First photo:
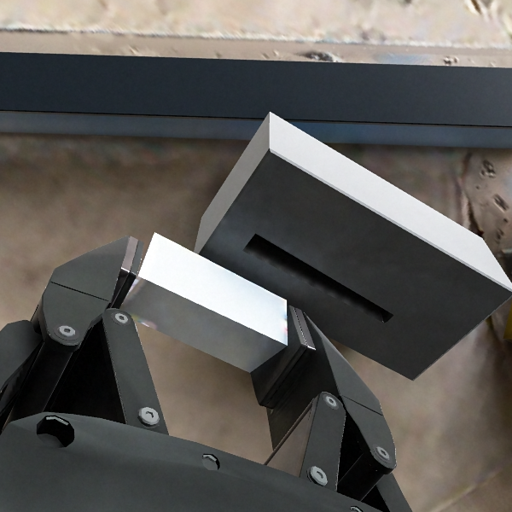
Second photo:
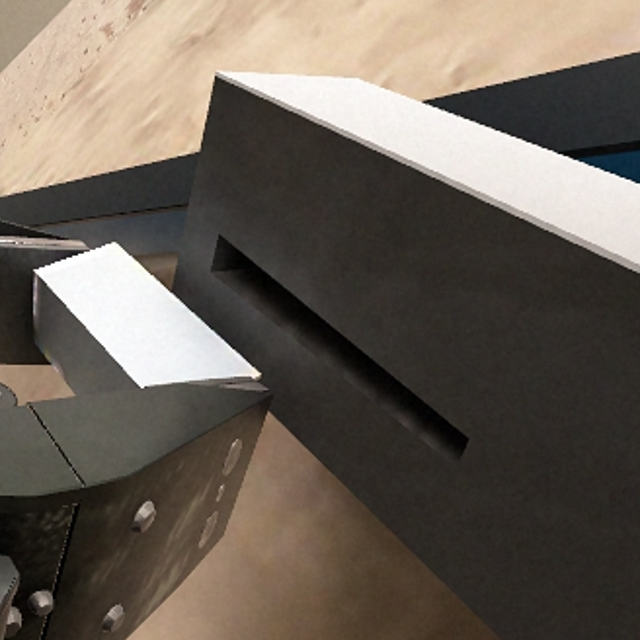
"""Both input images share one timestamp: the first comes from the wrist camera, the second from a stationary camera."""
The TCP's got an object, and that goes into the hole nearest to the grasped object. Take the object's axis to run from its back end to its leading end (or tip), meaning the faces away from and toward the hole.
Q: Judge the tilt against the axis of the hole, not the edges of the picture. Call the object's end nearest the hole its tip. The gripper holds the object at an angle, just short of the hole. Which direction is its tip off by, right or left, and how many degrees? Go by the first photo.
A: Right, 3 degrees

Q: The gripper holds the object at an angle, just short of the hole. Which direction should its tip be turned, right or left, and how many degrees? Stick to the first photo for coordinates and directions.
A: Left, 3 degrees

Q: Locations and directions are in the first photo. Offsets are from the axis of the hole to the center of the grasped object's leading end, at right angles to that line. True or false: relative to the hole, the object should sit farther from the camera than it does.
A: True

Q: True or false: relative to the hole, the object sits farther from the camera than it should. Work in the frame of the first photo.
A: False

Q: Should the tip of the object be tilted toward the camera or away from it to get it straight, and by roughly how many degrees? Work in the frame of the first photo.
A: Away from the camera, 9°

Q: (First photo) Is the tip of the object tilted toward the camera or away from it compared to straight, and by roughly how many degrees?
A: Toward the camera, 9°

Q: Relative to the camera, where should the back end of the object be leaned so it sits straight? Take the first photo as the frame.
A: Toward the camera

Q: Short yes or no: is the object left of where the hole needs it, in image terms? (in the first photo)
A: Yes
